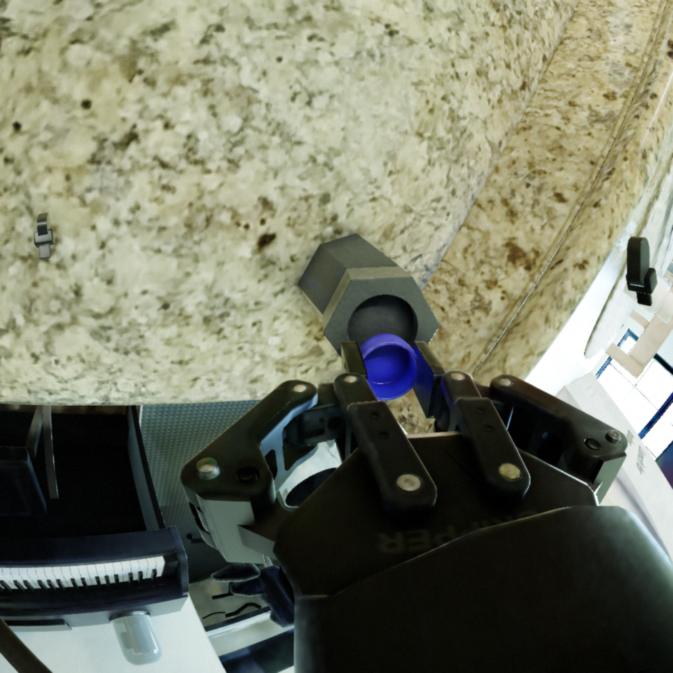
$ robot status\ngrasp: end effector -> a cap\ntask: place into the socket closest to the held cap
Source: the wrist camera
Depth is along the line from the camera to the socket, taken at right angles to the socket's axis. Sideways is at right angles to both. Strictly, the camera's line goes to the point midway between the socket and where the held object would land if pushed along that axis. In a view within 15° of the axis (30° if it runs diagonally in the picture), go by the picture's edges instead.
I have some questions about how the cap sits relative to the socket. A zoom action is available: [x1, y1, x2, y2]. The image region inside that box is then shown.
[270, 260, 470, 460]
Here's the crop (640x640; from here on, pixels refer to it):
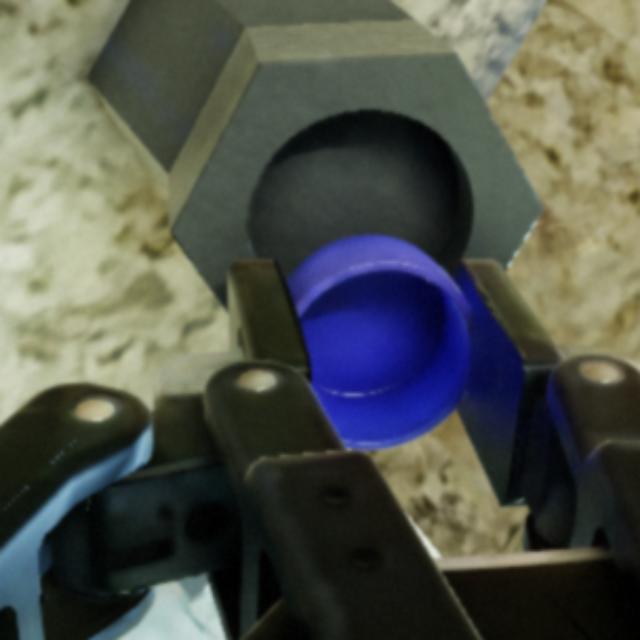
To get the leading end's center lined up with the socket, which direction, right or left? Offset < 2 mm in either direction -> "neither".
right
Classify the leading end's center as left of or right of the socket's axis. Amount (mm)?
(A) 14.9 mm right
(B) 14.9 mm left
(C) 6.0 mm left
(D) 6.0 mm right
C
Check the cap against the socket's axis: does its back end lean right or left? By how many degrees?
right, 1.8°
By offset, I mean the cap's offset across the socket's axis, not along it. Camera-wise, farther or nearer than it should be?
Farther
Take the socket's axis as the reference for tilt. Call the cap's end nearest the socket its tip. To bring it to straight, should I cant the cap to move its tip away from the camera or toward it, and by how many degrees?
Tip toward the camera, 2.6°
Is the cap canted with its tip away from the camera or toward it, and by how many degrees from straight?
Tip away from the camera, 2.6°
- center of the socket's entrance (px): (362, 221)
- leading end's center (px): (360, 317)
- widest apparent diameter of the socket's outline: 231 px
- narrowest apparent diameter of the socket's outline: 209 px
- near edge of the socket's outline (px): (318, 118)
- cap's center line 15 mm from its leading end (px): (379, 356)
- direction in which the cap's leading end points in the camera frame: [-0.05, -0.31, 0.95]
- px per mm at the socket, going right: 6.5
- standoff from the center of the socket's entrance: 4.3 mm
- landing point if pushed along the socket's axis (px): (356, 306)
